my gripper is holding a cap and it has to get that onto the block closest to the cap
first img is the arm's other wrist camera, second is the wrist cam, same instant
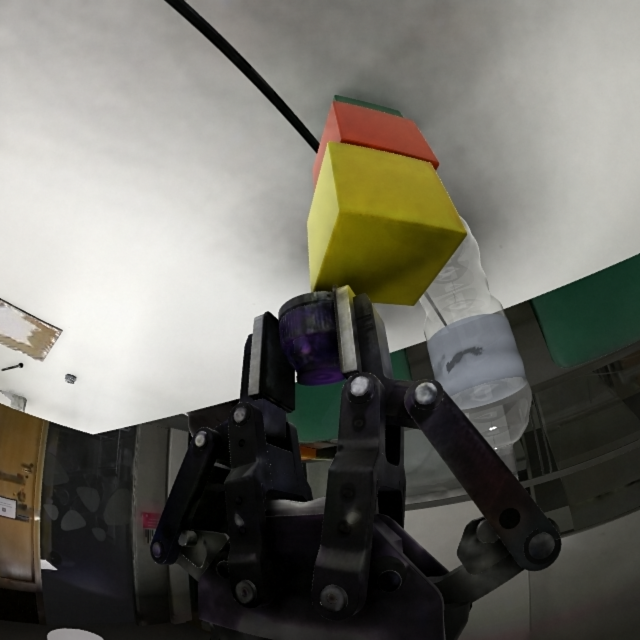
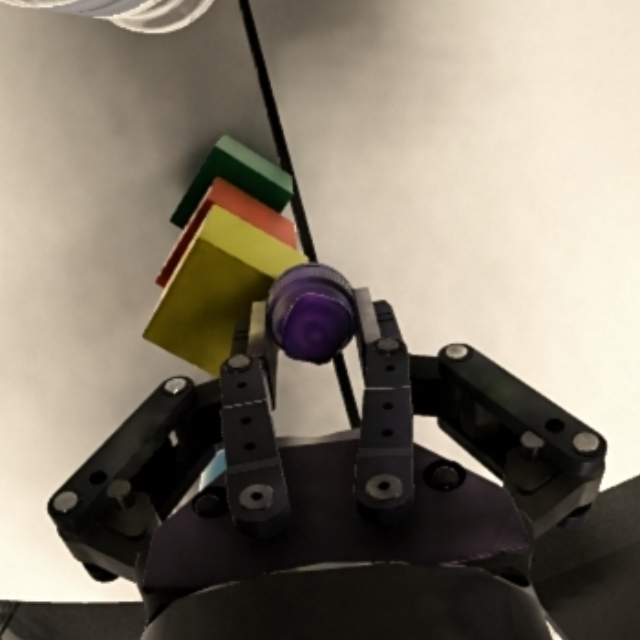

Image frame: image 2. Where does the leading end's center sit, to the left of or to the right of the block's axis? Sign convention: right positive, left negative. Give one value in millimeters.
+31.9

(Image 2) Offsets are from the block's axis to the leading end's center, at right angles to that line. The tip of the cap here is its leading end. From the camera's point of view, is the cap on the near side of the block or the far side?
The near side.

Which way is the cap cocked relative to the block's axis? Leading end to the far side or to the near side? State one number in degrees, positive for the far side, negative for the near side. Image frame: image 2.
+4

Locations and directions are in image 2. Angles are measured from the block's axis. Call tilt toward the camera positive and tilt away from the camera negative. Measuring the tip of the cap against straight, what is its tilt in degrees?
-4°

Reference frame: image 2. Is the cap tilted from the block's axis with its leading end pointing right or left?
right

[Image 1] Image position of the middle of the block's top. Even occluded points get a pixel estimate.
[385, 268]

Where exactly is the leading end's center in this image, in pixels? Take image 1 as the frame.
[315, 311]

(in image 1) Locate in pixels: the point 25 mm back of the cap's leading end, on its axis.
[322, 367]

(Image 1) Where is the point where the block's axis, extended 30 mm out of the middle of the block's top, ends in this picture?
[400, 336]

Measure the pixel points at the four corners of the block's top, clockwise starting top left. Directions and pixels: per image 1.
[339, 210], [469, 233], [414, 307], [310, 299]

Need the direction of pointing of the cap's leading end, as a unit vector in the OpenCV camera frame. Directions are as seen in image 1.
[-0.11, -0.88, 0.46]

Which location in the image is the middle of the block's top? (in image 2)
[224, 320]

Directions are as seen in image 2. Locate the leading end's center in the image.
[311, 303]

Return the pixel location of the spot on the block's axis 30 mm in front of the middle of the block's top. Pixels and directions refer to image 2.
[216, 360]

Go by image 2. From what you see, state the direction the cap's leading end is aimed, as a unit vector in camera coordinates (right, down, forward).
[-0.02, -0.16, 0.99]

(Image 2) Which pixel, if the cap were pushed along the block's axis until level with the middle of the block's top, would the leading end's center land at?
[310, 297]

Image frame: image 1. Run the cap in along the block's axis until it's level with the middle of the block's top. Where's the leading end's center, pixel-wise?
[315, 300]

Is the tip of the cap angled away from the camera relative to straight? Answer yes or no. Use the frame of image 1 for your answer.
no

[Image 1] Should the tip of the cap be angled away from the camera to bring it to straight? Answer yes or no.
yes

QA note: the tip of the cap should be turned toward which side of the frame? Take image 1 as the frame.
Right

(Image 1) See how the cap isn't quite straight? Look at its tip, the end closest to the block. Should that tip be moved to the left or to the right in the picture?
Right
